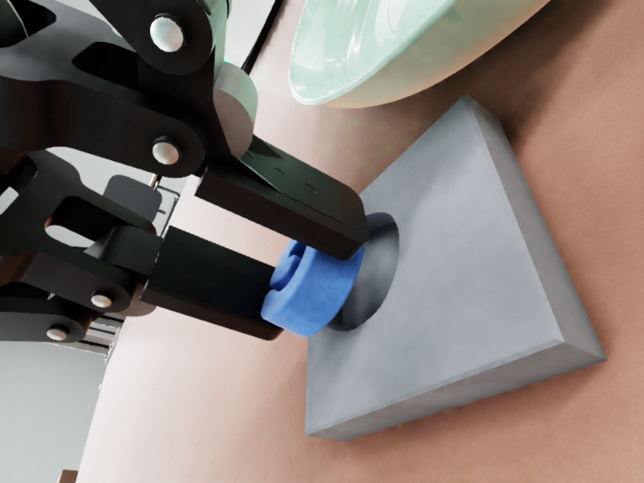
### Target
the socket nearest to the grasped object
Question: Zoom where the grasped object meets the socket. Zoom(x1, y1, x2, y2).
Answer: zoom(180, 160, 470, 450)
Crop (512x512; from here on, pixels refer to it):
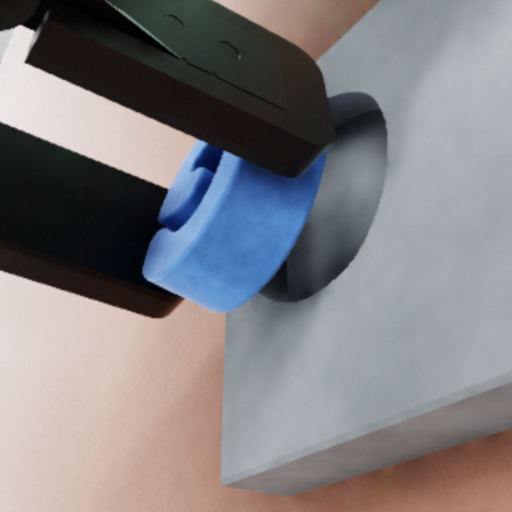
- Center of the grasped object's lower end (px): (264, 219)
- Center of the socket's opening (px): (311, 196)
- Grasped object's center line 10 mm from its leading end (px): (208, 189)
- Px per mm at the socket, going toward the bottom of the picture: 6.3
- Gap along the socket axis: 7 mm
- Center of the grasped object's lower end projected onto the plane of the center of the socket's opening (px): (300, 232)
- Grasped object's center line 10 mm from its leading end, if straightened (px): (208, 198)
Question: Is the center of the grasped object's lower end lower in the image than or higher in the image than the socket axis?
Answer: Lower
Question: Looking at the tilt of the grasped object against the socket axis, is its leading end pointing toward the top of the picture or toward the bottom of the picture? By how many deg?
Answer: 7 deg down
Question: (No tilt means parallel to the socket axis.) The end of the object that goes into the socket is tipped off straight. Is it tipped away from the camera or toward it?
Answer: toward
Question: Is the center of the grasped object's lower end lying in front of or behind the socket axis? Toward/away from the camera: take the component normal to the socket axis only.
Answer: In front
